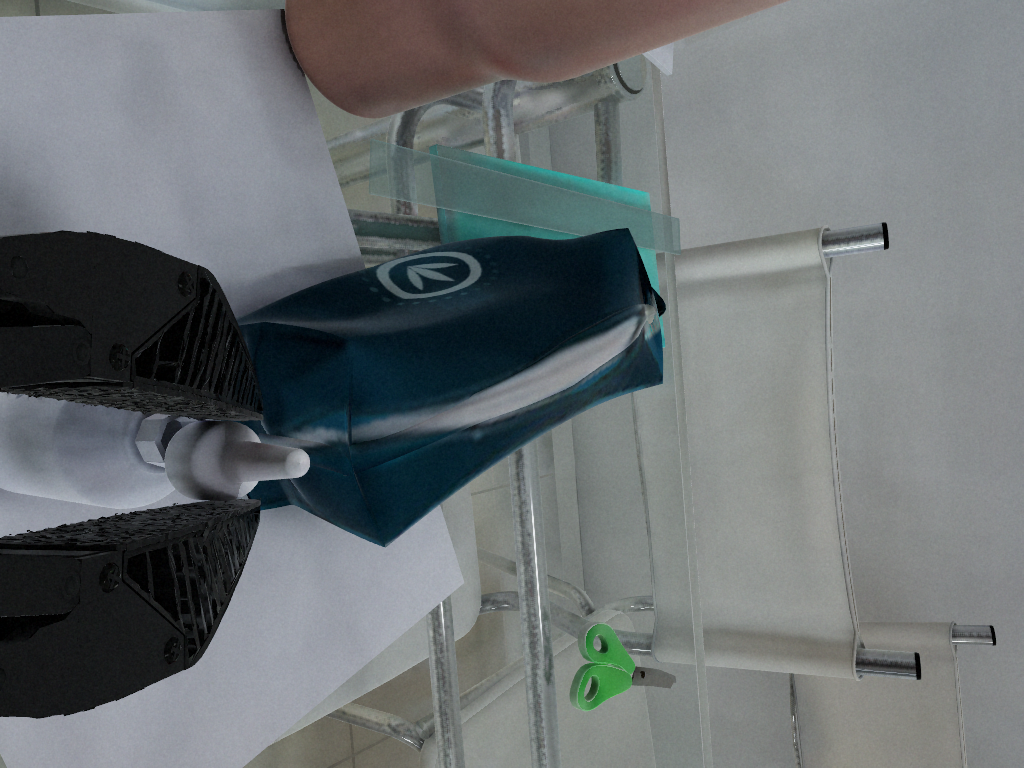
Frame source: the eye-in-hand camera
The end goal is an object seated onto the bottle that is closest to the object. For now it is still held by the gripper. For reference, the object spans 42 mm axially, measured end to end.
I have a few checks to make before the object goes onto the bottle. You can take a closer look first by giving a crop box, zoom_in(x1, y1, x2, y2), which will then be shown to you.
zoom_in(120, 350, 330, 560)
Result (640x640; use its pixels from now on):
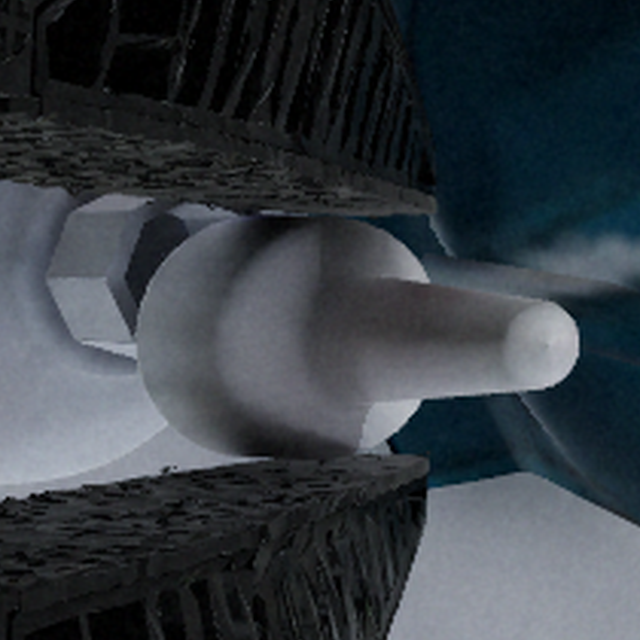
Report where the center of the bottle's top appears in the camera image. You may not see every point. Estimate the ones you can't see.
(196, 272)
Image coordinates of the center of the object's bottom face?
(248, 335)
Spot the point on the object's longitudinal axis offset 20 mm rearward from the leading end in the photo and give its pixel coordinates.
(378, 339)
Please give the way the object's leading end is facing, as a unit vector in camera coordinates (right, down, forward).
[-0.75, 0.05, 0.66]
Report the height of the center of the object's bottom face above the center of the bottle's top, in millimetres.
3.6
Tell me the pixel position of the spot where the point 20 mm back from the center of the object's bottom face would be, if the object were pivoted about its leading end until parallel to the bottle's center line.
(375, 341)
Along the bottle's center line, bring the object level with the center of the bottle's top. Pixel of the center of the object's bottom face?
(227, 334)
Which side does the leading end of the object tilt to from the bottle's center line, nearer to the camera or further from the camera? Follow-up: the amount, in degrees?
1 degree nearer
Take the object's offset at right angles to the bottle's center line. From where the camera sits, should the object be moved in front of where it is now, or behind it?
in front
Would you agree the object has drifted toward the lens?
No
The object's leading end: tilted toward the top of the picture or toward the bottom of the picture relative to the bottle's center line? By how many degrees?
0 degrees
